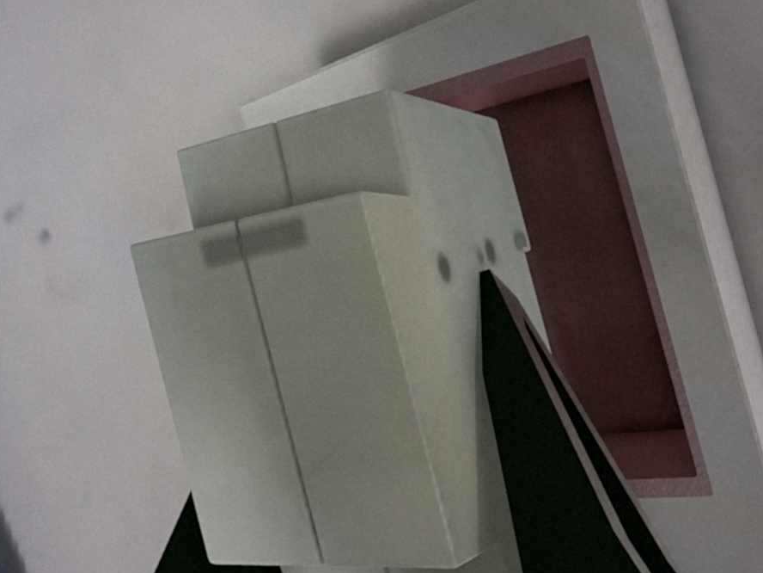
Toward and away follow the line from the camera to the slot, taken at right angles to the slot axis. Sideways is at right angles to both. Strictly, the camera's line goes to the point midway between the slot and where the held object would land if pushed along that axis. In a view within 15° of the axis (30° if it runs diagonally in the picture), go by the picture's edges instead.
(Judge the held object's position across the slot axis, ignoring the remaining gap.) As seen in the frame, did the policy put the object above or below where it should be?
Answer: Below
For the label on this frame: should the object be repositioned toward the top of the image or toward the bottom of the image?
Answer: Top
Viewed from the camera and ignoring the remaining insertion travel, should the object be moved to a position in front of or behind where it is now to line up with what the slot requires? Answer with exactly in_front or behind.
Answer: in_front
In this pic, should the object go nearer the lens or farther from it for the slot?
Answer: Nearer
